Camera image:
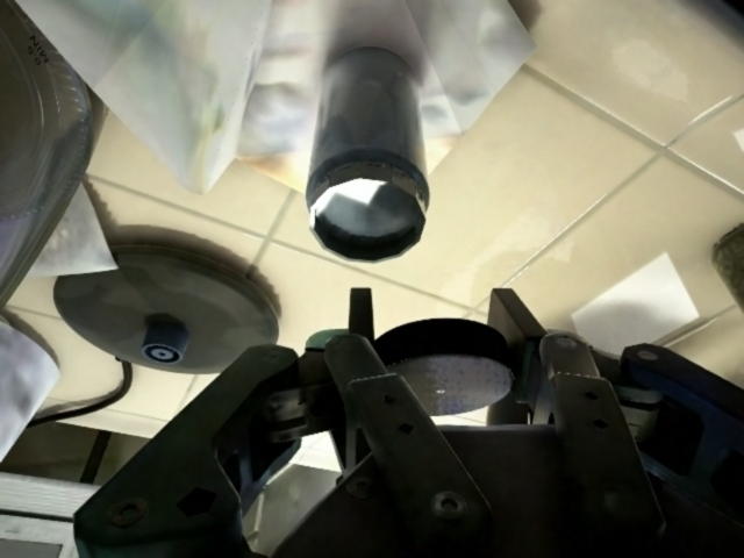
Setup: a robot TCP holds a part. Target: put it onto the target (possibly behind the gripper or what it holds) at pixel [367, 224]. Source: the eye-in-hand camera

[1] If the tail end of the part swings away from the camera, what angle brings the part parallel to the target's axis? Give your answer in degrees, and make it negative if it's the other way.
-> -3
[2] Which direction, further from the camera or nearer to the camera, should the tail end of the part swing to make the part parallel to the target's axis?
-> nearer
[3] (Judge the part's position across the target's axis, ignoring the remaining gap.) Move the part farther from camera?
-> No
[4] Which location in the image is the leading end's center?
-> (436, 354)
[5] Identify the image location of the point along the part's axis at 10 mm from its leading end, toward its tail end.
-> (439, 383)
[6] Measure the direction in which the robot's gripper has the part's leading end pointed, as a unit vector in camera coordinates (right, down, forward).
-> [-0.01, -0.80, 0.60]
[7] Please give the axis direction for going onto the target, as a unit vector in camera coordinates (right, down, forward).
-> [0.01, -0.77, 0.64]
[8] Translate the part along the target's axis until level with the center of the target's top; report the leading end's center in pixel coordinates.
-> (429, 270)
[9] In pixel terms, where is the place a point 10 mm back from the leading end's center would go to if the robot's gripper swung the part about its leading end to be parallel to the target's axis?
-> (439, 382)
